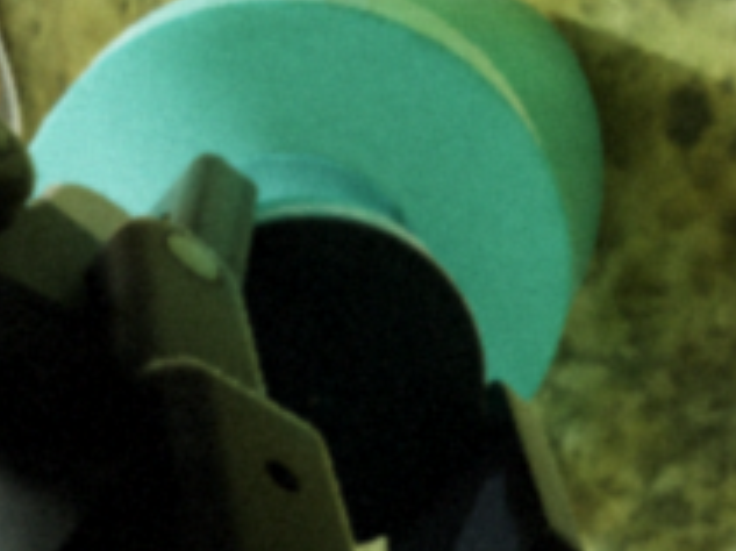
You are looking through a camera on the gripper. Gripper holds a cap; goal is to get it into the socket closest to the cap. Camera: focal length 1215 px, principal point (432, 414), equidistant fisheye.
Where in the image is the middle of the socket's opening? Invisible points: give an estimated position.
(284, 286)

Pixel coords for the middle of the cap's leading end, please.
(300, 359)

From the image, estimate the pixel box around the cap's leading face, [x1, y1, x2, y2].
[134, 195, 462, 510]

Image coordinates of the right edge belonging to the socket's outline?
(422, 303)

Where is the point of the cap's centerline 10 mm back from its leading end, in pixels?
(309, 386)

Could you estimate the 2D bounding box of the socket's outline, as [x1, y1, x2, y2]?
[145, 153, 422, 407]

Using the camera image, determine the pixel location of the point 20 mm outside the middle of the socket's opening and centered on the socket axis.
(275, 346)

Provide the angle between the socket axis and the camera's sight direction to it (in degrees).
24

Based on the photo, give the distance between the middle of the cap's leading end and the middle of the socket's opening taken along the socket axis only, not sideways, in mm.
35.1

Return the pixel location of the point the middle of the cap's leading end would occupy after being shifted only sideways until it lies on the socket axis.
(267, 401)

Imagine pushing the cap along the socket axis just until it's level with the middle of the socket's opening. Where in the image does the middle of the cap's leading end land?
(311, 249)

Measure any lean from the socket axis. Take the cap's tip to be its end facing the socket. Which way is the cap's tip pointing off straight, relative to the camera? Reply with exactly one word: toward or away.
away

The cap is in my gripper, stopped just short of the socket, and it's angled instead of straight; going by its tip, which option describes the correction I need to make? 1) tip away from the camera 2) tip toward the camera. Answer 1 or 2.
2

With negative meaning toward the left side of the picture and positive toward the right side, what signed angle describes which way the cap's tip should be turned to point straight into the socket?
+7°

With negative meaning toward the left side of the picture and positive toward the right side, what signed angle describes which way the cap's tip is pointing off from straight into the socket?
-7°

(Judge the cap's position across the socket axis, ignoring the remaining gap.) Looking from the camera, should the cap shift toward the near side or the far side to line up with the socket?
Far side

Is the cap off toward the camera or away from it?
toward
